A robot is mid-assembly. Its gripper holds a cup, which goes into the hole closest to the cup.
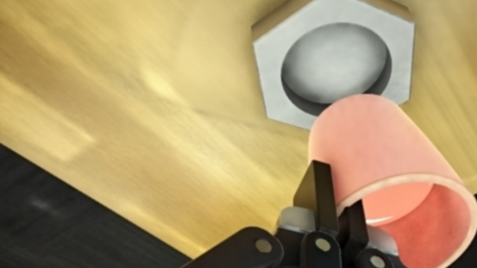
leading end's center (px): [357, 135]
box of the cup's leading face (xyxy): [308, 92, 405, 173]
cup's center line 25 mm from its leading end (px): [370, 169]
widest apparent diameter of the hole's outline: 112 px
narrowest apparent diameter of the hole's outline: 93 px
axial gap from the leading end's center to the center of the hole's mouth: 29 mm
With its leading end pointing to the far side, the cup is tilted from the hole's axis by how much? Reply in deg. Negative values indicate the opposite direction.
4
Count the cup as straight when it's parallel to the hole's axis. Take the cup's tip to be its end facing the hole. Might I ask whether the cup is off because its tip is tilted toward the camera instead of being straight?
No
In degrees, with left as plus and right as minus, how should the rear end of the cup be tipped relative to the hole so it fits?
+4°
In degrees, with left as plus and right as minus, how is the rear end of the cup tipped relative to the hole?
-4°
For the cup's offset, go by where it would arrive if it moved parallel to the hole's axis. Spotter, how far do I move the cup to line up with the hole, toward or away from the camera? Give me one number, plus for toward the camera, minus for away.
+16 mm
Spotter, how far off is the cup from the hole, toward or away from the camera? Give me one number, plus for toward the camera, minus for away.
-16 mm
